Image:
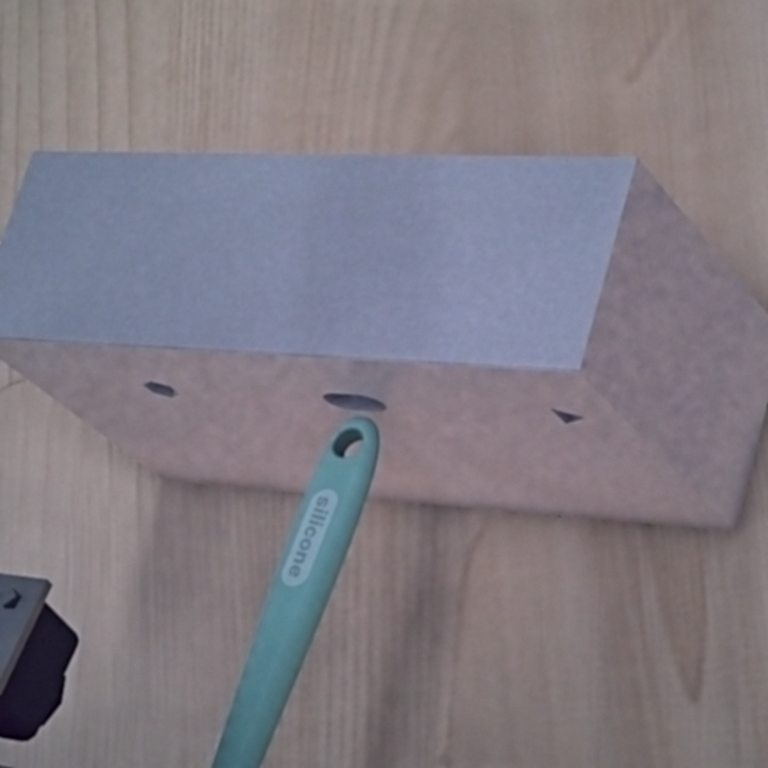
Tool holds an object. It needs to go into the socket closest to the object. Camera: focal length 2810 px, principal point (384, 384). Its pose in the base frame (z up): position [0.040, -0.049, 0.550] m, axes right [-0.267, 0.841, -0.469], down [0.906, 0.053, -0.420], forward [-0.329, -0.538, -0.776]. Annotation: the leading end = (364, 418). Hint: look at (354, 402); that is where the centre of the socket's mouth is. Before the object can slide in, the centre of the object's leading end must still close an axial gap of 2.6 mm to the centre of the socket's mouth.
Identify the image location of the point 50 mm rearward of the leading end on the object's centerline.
(291, 617)
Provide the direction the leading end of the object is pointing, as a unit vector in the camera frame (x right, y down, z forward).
[0.32, -0.86, 0.40]
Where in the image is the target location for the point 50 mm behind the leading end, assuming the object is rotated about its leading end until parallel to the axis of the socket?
(303, 626)
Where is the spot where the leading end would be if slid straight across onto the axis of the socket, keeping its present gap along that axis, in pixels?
(351, 412)
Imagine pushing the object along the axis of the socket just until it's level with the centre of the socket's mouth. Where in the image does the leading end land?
(367, 407)
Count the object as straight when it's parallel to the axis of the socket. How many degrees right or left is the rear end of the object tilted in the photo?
4° left.
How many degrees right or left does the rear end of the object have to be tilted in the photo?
4° right.
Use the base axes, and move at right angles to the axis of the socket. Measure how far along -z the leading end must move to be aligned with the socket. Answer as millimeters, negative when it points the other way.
-2.7
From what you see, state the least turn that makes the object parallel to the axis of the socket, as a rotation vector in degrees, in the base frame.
[0, 6, 0]
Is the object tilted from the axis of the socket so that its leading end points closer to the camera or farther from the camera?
Farther
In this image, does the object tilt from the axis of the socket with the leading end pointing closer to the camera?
No
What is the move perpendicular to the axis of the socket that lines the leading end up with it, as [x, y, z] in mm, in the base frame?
[0.0, -2.0, 2.7]
